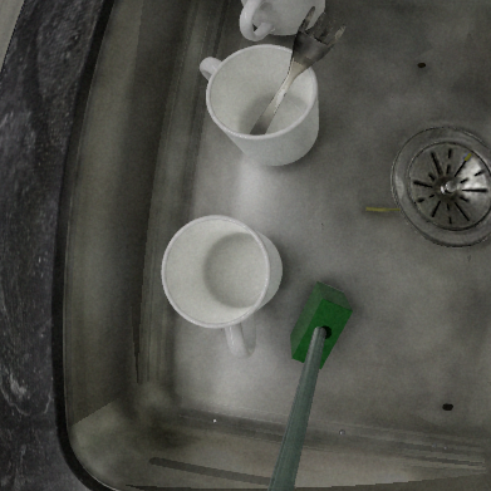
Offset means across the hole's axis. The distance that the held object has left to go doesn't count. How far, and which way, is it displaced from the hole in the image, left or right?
3.7 mm left
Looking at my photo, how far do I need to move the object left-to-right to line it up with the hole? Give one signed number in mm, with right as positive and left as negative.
+3.7 mm
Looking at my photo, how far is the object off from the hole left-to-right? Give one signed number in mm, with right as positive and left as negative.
-3.7 mm
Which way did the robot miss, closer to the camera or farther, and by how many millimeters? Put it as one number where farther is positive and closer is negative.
-2.8 mm
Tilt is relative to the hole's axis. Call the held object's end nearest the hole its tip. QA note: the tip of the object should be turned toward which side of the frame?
Left
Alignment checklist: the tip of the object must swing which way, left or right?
left
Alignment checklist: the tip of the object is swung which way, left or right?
right
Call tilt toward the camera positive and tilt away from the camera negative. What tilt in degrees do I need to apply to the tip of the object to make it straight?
+5°
